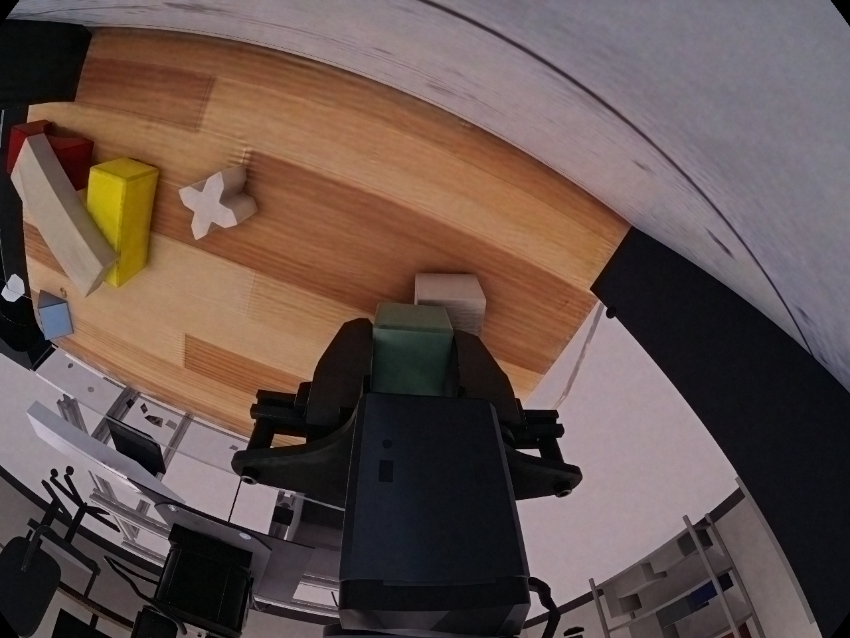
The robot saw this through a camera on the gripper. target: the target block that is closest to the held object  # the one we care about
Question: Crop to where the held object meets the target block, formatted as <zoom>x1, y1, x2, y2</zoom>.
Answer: <zoom>280, 220, 540, 480</zoom>
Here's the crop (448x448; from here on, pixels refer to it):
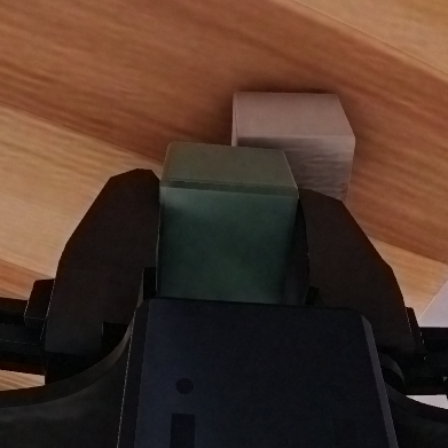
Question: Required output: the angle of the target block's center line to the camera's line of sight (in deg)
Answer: 32.9
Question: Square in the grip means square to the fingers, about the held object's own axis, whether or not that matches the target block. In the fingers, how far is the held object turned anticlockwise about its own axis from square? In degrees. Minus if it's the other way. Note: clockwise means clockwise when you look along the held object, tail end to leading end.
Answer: 0.8
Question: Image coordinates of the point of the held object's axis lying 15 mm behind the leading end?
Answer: (223, 223)
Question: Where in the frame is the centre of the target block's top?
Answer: (293, 187)
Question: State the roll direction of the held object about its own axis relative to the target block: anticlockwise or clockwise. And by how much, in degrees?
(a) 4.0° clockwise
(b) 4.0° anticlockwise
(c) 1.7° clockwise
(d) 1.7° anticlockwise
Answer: a
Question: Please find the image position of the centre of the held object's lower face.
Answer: (221, 199)
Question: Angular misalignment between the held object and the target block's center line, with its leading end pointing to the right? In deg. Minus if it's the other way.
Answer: -2.1
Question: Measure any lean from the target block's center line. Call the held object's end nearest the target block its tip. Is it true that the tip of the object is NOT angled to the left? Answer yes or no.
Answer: no
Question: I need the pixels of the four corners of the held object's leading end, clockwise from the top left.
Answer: (168, 139), (284, 148), (270, 255), (162, 248)
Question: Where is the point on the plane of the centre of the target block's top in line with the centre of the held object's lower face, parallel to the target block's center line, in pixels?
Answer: (221, 193)
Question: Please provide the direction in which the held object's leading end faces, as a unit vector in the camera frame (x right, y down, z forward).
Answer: [-0.07, -0.33, 0.94]
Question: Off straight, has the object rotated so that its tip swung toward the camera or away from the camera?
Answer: Away from the camera
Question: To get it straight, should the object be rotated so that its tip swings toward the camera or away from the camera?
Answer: Toward the camera
